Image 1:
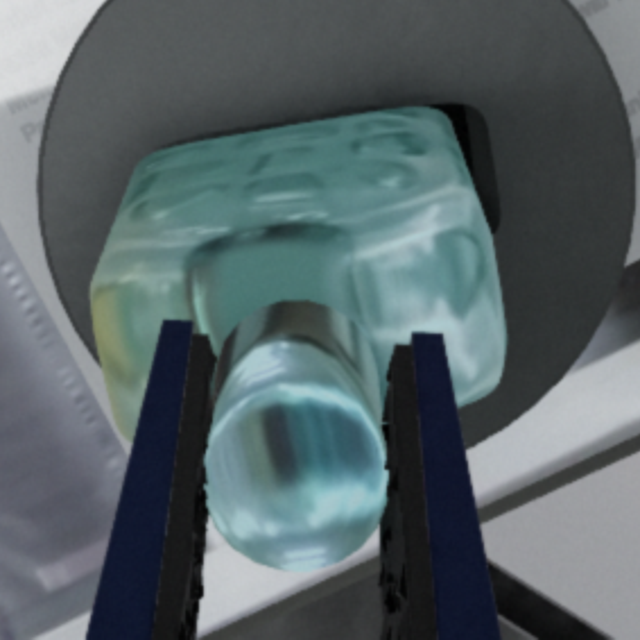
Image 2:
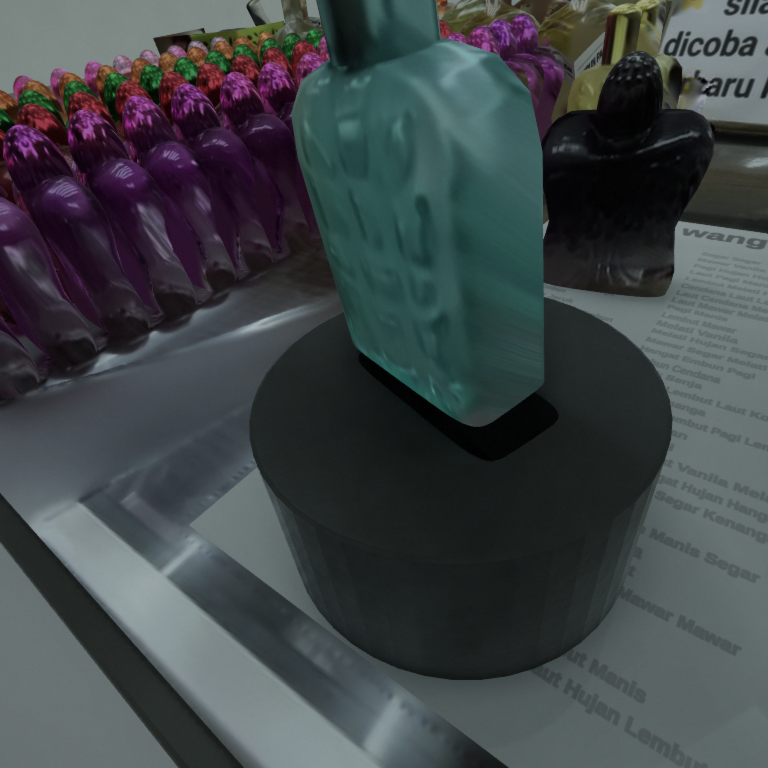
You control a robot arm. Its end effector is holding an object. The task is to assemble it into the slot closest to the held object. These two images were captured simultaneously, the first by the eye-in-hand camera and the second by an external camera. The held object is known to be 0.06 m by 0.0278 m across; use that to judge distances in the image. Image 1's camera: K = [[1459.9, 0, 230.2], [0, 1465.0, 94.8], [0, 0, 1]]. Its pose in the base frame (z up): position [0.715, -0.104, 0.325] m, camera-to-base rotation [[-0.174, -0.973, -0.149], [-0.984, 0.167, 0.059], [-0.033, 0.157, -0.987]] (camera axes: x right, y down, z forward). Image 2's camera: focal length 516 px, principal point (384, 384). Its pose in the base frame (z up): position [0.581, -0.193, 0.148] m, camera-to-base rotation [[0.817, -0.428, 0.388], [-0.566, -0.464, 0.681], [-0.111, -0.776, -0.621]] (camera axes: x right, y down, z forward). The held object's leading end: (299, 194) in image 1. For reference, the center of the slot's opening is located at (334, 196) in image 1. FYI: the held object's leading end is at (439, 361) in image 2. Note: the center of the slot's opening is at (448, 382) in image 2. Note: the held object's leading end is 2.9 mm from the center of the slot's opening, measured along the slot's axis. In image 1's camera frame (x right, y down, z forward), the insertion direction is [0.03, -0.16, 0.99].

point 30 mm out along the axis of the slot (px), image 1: (341, 236)
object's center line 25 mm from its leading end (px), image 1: (298, 241)
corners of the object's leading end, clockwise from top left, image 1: (129, 151), (447, 98), (469, 238), (158, 287)
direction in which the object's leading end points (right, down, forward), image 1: [0.05, -0.25, 0.97]
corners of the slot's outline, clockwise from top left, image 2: (349, 357), (421, 322), (569, 414), (486, 469)
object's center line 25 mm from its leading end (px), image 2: (425, 285)
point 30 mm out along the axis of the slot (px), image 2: (444, 287)
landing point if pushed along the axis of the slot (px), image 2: (439, 369)
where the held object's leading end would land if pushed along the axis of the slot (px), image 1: (299, 191)

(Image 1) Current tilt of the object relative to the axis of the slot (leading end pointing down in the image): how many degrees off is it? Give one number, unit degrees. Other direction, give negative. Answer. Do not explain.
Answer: -5

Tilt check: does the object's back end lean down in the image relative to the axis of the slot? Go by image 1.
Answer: yes

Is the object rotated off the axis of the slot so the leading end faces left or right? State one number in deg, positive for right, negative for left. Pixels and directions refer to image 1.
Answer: 1

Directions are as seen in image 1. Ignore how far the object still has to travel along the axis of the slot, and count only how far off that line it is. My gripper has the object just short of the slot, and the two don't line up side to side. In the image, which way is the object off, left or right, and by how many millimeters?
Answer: Left, 6.6 mm

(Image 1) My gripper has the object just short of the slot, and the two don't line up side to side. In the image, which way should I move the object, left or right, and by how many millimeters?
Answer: Right, 6.6 mm

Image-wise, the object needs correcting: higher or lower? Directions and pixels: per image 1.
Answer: Lower

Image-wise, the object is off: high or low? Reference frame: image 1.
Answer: High
